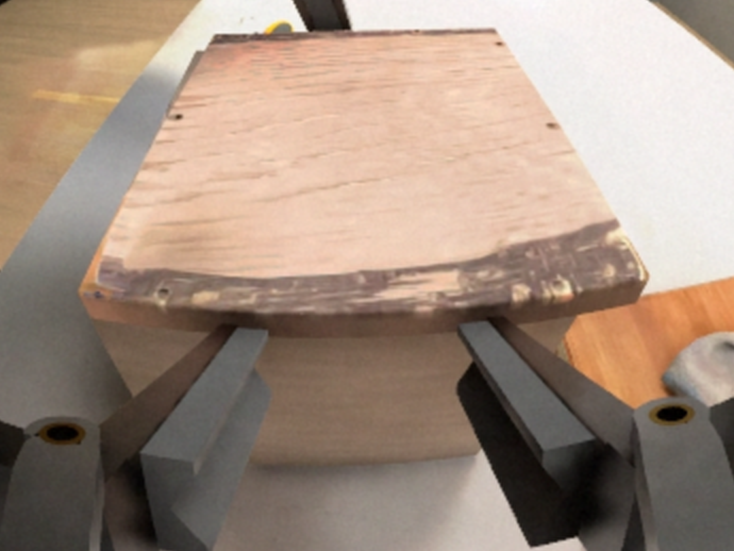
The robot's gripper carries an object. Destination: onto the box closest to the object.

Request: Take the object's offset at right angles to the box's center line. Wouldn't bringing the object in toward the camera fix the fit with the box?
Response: No
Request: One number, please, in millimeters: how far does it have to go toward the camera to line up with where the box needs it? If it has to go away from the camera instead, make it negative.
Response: -9 mm
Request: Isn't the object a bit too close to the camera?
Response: Yes
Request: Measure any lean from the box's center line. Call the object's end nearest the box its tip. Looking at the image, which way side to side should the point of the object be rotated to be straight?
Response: Left
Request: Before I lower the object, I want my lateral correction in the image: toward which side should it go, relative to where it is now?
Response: The left.
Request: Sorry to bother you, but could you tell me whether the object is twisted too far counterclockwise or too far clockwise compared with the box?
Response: Clockwise
